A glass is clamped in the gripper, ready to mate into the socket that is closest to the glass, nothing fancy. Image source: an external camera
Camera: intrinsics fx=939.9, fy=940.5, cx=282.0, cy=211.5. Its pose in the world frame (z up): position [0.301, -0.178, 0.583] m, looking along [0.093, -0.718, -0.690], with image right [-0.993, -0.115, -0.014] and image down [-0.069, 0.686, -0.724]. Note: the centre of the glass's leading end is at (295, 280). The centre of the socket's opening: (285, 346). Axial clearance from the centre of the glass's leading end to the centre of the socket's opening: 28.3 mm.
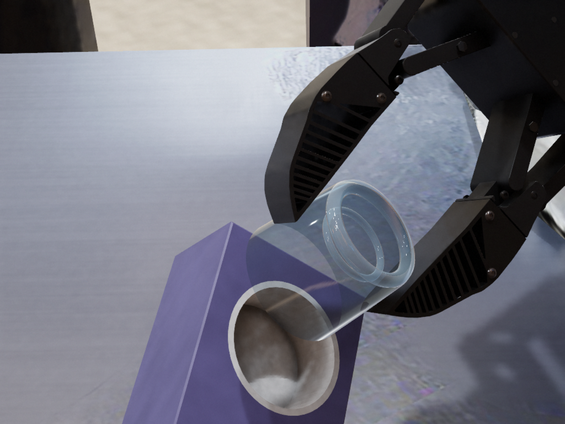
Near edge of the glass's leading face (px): (255, 295)
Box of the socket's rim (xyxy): [233, 287, 334, 408]
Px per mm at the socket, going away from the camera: 1.9
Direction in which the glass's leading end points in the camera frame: [-0.66, 0.47, 0.59]
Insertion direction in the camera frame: [-0.58, 0.34, 0.74]
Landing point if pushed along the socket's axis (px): (254, 300)
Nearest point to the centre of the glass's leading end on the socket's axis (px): (328, 329)
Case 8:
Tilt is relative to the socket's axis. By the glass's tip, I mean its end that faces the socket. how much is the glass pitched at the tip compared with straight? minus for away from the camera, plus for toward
+11°
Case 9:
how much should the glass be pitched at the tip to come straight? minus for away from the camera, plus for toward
-11°
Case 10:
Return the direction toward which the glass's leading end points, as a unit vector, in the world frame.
[0.68, -0.02, -0.74]
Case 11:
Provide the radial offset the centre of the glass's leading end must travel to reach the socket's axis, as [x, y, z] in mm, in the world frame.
[-13.9, 10.7, -14.8]
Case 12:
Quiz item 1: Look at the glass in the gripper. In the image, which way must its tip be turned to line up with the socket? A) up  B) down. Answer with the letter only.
A
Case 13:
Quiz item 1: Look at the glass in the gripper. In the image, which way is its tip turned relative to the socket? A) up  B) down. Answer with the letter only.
B
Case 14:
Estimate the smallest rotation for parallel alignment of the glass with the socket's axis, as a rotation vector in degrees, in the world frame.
[-9, 3, -8]
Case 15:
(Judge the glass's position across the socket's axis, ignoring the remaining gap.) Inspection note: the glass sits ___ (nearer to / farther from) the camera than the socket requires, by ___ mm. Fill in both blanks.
Nearer to, 5.3 mm
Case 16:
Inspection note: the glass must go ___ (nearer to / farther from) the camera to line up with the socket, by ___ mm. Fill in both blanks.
Farther from, 5.3 mm
